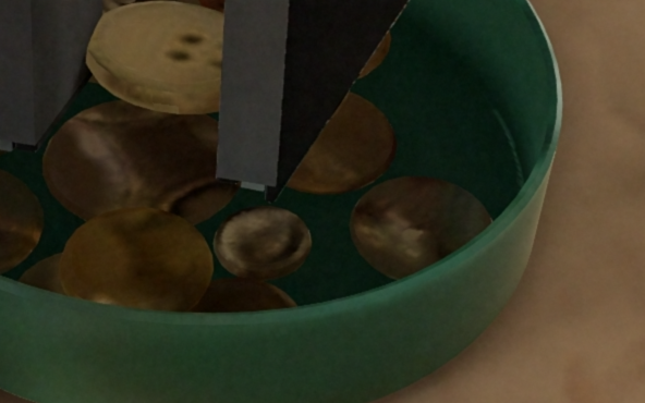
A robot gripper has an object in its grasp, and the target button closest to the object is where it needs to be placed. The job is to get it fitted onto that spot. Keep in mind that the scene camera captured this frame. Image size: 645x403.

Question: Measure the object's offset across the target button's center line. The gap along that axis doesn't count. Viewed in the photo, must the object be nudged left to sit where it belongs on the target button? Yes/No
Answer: Yes
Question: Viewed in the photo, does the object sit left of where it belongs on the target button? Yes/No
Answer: No
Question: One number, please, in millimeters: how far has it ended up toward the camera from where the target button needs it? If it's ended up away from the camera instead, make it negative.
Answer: -4 mm
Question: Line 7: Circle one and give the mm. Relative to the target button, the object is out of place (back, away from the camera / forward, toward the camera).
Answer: Back, away from the camera, 4 mm
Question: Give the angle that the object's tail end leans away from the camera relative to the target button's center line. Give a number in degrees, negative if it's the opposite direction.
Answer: 6
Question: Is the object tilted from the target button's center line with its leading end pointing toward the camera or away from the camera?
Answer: toward
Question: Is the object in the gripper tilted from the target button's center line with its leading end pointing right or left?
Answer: left
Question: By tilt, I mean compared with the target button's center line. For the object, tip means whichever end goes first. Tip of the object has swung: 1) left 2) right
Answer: 1
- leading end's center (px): (178, 72)
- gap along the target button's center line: 10 mm
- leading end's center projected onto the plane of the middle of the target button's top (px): (182, 135)
